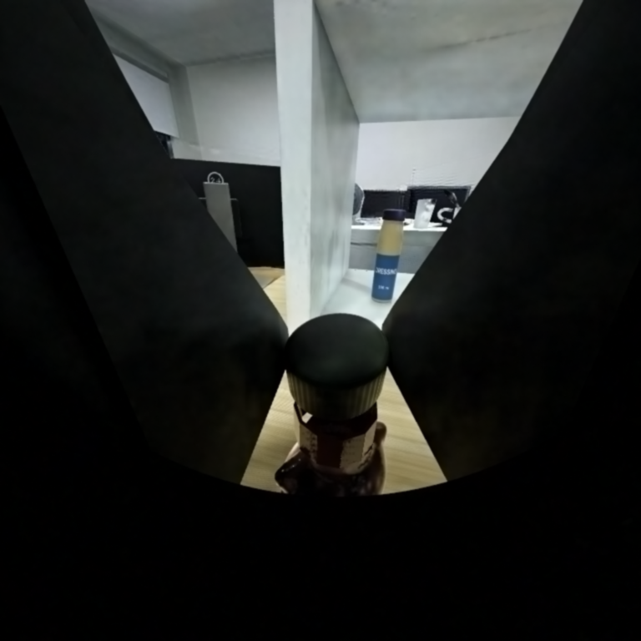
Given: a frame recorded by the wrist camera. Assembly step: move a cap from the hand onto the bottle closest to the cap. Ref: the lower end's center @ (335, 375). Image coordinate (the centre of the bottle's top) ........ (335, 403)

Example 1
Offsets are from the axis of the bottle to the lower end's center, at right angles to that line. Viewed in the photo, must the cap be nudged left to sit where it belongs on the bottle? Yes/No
No
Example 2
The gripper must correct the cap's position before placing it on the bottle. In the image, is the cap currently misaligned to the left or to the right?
To the left
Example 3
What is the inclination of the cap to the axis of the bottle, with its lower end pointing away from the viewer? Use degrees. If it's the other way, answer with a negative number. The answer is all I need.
+16
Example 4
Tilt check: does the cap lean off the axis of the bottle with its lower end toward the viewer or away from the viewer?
away
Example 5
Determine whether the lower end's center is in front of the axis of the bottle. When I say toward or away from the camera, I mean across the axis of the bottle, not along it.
no
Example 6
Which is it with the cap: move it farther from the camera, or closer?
Move it closer to the camera, 5.7 mm.
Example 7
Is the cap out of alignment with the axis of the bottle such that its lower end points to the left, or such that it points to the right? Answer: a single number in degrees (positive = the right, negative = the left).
+3
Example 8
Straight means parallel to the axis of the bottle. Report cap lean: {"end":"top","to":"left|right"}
{"end":"top","to":"left"}
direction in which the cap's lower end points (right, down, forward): [0.05, 0.74, 0.67]
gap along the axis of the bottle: 9.3 mm
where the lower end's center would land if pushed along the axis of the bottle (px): (334, 392)
